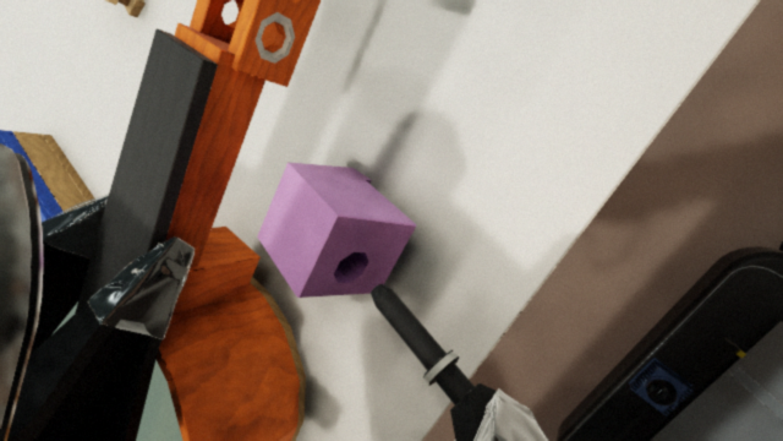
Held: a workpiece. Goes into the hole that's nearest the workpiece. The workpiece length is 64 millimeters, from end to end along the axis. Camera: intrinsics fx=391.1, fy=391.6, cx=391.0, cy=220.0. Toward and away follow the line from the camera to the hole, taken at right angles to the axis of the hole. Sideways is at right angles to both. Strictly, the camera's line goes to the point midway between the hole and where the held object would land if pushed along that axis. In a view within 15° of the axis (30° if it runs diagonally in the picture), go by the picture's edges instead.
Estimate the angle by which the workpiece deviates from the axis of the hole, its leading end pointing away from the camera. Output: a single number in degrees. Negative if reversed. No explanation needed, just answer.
-13

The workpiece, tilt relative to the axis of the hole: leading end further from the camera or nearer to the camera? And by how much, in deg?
13° nearer

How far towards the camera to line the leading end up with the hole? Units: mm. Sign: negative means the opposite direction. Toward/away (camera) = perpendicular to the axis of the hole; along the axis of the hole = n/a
1.7

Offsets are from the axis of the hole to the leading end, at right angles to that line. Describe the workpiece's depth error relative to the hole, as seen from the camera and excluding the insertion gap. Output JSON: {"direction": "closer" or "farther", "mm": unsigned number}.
{"direction": "farther", "mm": 1.7}
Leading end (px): (376, 288)
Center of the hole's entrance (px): (351, 267)
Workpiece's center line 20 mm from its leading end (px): (417, 338)
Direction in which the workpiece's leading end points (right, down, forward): [-0.62, -0.66, 0.43]
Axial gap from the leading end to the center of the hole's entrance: 11.3 mm
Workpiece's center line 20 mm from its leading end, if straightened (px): (415, 333)
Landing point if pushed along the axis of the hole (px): (357, 267)
